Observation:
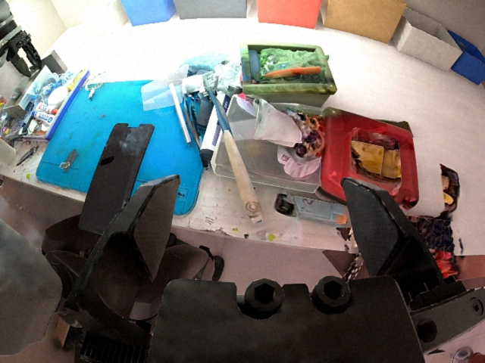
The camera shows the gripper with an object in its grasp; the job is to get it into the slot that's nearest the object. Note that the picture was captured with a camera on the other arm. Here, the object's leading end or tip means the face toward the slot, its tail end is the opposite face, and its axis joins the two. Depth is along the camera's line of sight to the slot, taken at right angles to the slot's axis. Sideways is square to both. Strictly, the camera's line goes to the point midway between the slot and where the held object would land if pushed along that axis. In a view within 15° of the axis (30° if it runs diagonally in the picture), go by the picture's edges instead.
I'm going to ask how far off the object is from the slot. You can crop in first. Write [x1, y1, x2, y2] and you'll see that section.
[0, 30, 100, 130]
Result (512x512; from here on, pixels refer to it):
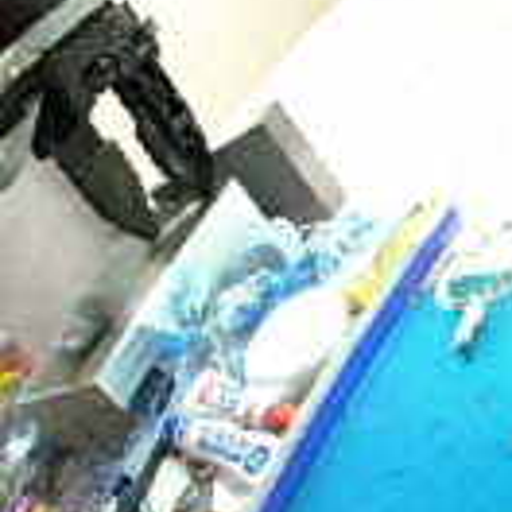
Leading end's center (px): (189, 207)
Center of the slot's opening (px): (199, 181)
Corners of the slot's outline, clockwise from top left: (170, 195), (226, 159), (231, 166), (175, 201)
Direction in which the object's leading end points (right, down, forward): [-0.14, -0.87, 0.46]
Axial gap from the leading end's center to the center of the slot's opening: 17.8 mm
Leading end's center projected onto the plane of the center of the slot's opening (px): (204, 182)
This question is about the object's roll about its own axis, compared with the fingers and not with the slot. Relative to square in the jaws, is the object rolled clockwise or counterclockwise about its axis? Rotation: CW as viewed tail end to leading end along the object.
Counterclockwise
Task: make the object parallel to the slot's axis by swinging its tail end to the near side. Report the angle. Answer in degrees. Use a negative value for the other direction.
-2
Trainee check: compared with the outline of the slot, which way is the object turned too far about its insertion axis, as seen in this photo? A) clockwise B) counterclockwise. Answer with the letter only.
B
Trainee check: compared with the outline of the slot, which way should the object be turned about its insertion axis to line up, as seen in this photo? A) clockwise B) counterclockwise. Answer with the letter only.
A
